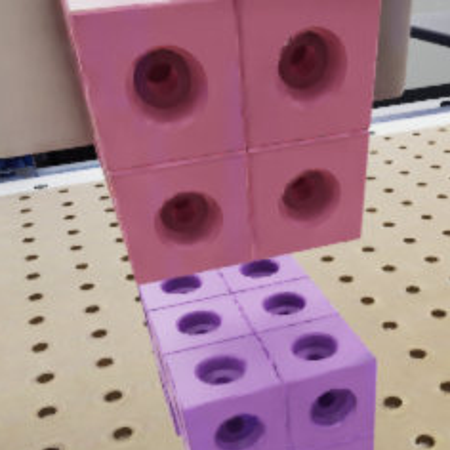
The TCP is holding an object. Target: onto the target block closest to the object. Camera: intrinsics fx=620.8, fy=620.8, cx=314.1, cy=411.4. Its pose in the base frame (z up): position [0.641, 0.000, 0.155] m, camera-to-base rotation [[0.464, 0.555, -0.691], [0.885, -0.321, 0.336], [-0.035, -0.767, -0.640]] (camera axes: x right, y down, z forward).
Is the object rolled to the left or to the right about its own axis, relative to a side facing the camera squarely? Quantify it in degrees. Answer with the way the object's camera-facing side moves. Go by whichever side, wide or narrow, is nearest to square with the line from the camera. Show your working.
Across its bottom, its midline runs from (109, 195) to (304, 161)
Square to the camera, that would run from (108, 184) to (309, 170)
So it's rolled about 11° to the right
Answer: right, 11 degrees

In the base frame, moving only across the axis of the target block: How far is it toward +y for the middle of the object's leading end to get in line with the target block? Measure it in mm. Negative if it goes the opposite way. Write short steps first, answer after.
Move to the right ≈ 2.9 mm, along [0.31, 0.95, 0.00]
Move away from the viewer ≈ -2.1 mm, along [-0.95, 0.31, 0.00]
y: 2.9 × 0.95 + -2.1 × 0.31 = 2.1 mm
Answer: 2.1

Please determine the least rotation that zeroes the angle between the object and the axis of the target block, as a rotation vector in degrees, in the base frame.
[-2, -10, 0]

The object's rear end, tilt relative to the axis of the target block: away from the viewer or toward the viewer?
toward

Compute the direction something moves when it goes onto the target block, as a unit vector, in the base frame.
[0.00, 0.00, -1.00]

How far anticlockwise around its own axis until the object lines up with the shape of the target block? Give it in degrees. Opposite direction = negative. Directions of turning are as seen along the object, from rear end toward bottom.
1

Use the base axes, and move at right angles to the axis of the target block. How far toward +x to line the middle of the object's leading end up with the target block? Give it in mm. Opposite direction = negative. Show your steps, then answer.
Move to the right ≈ 2.9 mm, along [0.31, 0.95, 0.00]
Move away from the viewer ≈ -2.1 mm, along [-0.95, 0.31, 0.00]
x: 2.9 × 0.31 + -2.1 × -0.95 = 2.9 mm
Answer: 2.9

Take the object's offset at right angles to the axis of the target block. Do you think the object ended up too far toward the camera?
No

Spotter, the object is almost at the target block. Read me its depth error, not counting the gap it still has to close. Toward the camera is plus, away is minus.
-2.1 mm
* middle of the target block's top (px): (242, 312)
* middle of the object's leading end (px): (210, 177)
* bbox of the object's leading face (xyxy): [88, 101, 362, 287]
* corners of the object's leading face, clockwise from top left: (88, 126), (261, 101), (362, 239), (137, 287)
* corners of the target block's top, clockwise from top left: (132, 275), (285, 244), (380, 359), (180, 411)
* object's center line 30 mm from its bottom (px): (190, 7)
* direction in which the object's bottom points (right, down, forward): [-0.02, 0.65, 0.76]
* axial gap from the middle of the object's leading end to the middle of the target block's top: 30.5 mm
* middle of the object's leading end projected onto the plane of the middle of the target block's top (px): (229, 309)
